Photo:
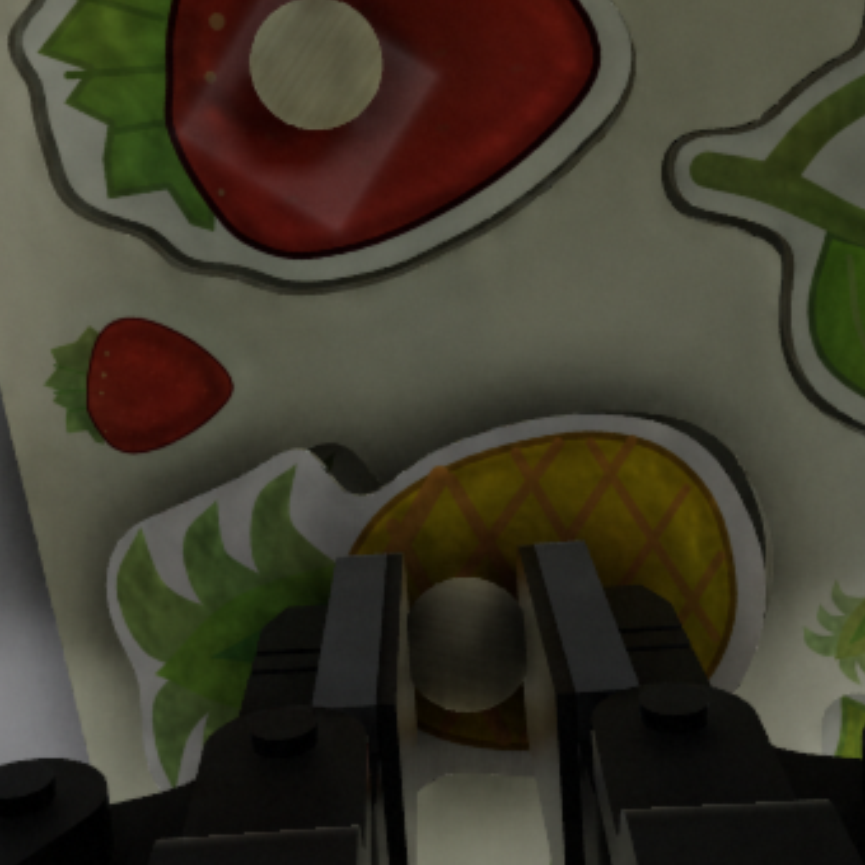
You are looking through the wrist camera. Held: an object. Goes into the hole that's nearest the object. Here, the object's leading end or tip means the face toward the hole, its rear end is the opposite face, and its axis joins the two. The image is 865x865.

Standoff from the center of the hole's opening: 8.7 mm

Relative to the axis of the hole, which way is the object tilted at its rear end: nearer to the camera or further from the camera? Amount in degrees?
16° nearer

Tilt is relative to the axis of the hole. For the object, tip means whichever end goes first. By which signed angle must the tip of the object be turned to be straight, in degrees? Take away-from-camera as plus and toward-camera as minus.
-16°
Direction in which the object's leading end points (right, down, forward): [0.03, 0.09, 1.00]
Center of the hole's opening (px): (464, 601)

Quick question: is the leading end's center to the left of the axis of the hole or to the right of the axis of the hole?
Left

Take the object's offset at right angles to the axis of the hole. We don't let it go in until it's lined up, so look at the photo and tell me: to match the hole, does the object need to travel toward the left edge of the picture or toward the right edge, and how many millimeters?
Toward the right edge, 2.8 mm
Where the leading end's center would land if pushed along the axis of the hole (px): (435, 573)

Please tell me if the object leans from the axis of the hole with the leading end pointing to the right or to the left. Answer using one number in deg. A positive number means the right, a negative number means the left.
0

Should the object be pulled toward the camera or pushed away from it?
pushed

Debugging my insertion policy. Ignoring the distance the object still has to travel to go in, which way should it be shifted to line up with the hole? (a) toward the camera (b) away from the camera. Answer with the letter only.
b
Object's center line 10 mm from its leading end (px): (440, 616)
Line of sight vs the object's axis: 7°
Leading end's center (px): (439, 604)
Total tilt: 16°
